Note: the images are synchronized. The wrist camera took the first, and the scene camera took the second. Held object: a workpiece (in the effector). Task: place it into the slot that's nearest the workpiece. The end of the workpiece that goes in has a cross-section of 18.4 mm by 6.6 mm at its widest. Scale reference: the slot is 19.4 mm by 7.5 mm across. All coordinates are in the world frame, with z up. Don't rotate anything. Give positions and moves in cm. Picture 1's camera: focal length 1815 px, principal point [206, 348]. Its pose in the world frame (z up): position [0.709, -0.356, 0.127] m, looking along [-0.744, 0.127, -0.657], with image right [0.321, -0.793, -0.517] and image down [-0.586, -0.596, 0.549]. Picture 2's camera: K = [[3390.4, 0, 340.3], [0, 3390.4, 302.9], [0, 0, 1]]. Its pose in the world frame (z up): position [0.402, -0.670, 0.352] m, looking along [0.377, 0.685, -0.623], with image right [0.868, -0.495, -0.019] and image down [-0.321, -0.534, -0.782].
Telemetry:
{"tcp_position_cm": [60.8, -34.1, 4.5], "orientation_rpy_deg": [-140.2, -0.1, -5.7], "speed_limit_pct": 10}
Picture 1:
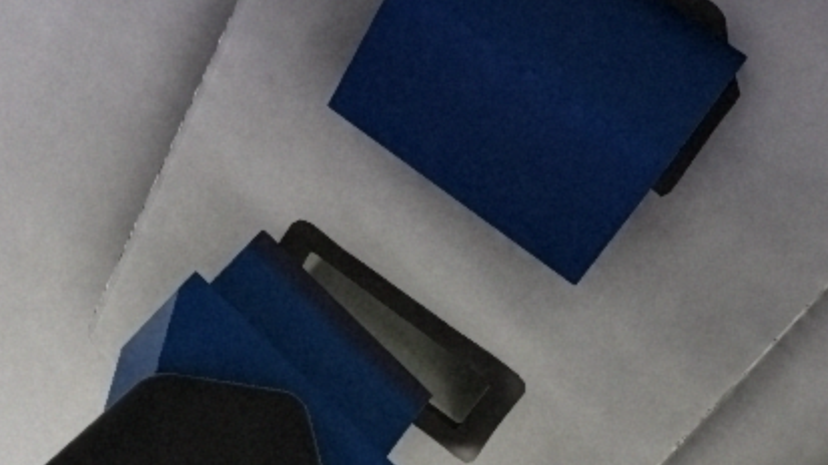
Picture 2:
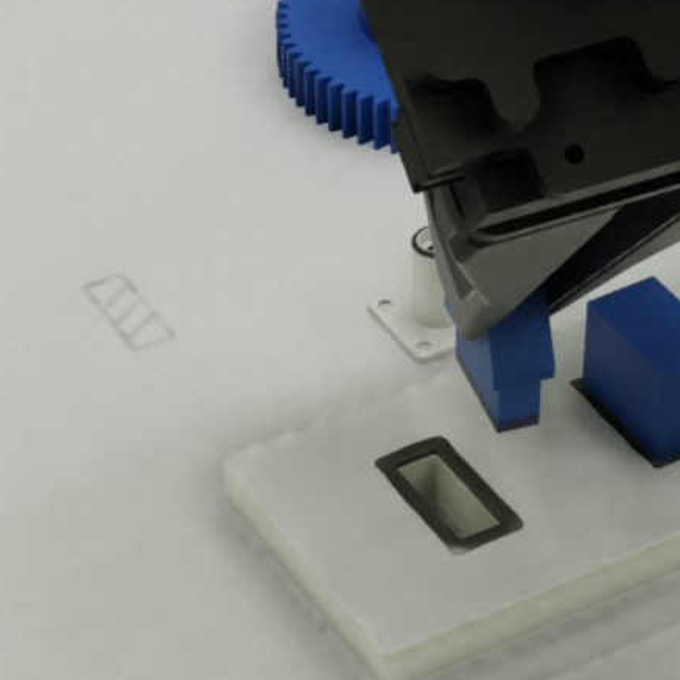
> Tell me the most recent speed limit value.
10%
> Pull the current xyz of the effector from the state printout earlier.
[60.8, -34.1, 4.5]
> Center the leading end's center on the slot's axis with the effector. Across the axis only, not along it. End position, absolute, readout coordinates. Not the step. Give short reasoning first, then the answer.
Now at [60.8, -34.1, 4.5]
Move by [-1.0, -0.3, 0.0]
x: 60.8 - 1.0 = 59.8
y: -34.1 - 0.3 = -34.4
z: 4.5 + 0.0 = 4.5
Final answer: [59.8, -34.4, 4.5]
